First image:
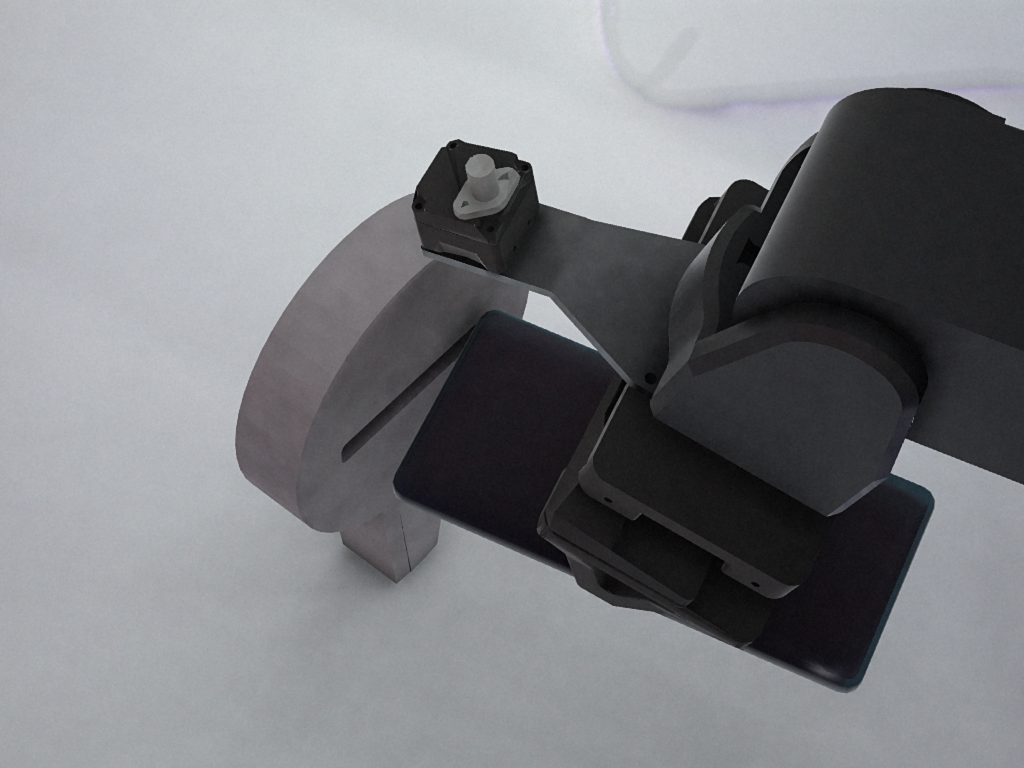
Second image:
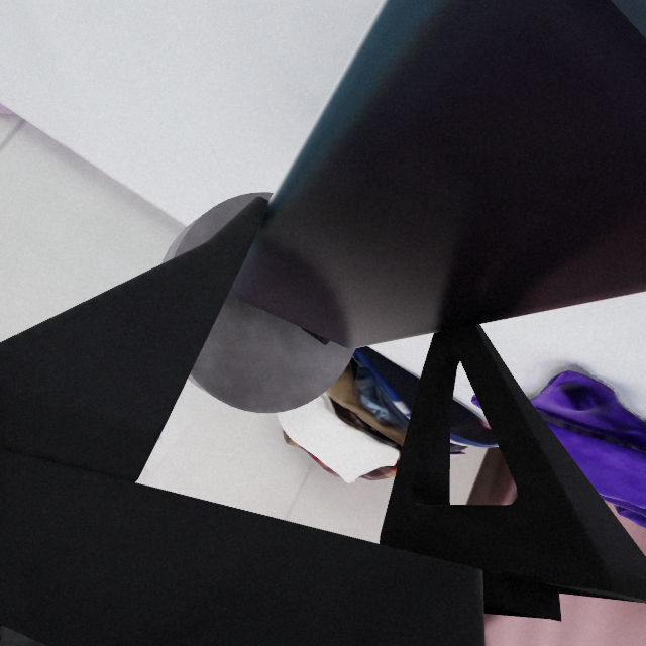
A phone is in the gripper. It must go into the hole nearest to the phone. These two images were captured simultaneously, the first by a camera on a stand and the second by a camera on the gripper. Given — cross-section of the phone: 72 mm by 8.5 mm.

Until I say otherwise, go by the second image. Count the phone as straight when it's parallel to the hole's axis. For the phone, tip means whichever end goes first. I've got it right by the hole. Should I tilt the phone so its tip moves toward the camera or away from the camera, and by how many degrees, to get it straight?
Tip toward the camera, 11°

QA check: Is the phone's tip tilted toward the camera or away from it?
The tip is tilted 11° away from the camera.

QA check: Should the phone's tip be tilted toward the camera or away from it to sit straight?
The tip should be tilted 11° toward the camera.

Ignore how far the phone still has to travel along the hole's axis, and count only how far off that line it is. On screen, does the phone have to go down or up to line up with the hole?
Up

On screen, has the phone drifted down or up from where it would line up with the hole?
Down

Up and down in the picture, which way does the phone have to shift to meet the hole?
Up

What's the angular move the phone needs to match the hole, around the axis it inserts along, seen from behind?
7 degrees clockwise

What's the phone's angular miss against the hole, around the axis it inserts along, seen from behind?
7 degrees counterclockwise

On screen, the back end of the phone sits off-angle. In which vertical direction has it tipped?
Up
